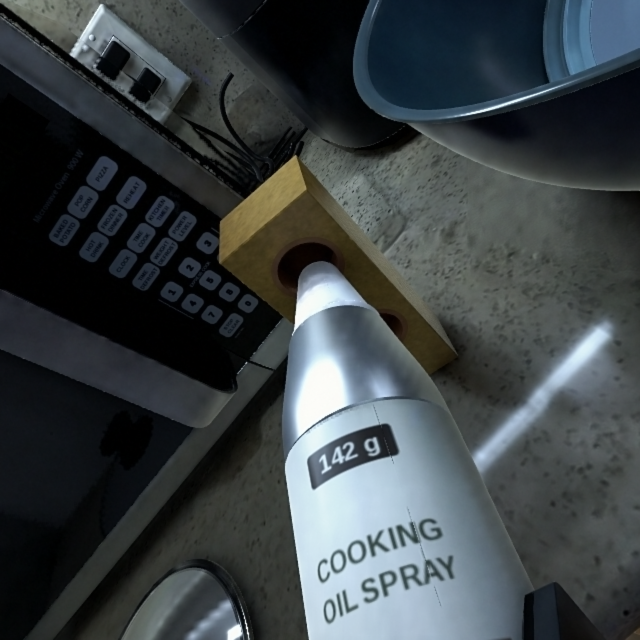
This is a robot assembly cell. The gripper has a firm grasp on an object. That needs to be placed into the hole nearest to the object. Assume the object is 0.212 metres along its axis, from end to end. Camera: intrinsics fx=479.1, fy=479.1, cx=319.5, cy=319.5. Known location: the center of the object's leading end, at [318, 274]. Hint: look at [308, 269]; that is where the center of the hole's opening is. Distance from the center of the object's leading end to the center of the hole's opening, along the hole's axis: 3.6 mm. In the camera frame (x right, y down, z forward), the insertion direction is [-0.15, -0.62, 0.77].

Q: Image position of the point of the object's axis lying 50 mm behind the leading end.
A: [342, 356]
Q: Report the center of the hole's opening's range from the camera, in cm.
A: 21.4 cm
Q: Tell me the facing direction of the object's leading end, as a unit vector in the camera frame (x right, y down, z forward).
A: [-0.18, -0.66, 0.73]
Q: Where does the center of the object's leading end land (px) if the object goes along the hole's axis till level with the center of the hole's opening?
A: [316, 270]
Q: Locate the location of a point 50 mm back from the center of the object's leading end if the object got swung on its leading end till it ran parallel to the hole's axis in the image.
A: [338, 351]
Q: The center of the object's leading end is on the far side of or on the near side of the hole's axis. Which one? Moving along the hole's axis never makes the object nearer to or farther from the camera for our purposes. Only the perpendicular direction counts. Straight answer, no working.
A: Far side
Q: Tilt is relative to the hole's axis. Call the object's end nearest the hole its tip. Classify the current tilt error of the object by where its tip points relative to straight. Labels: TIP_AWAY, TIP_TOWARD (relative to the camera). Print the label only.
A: TIP_TOWARD
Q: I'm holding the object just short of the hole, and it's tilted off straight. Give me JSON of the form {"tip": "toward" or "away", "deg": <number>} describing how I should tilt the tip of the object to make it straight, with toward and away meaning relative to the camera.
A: {"tip": "away", "deg": 4}
